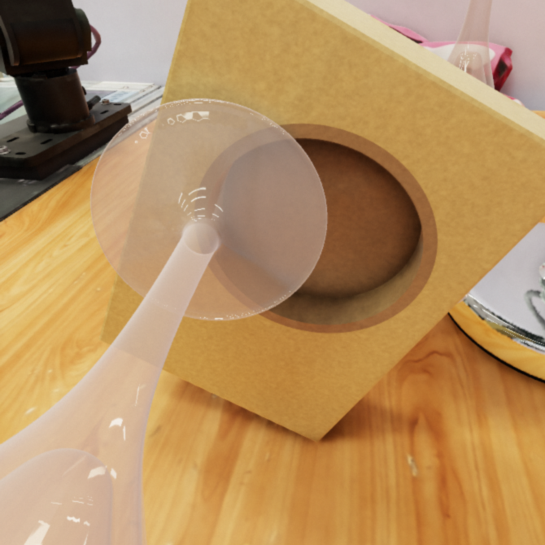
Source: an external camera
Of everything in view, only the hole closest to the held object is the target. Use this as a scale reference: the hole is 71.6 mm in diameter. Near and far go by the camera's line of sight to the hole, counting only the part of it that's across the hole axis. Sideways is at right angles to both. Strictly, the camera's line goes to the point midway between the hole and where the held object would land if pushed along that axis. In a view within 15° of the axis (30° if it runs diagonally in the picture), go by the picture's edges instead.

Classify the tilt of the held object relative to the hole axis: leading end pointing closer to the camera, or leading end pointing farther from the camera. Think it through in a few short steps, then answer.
Leading end at (212, 219)
50 mm back along its center line: (165, 305)
If it were straight, that would be at (120, 338)
The difference has a component of 41.3 px closer to the camera
At about 3.11 px/mm, that's 41.3 / 3.11 = 13.3 mm
Its tail end leans asin(13.3 / 50) = 15° that way, so its leading end points farther from the camera
So: Farther
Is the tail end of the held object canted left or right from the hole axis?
Right
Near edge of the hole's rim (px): (367, 155)
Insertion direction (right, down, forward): [0.19, -0.54, 0.82]
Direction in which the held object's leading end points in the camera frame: [-0.03, -0.38, 0.92]
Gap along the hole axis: 9.6 mm
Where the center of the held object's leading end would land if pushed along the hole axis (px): (223, 204)
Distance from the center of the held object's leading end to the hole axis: 31.0 mm
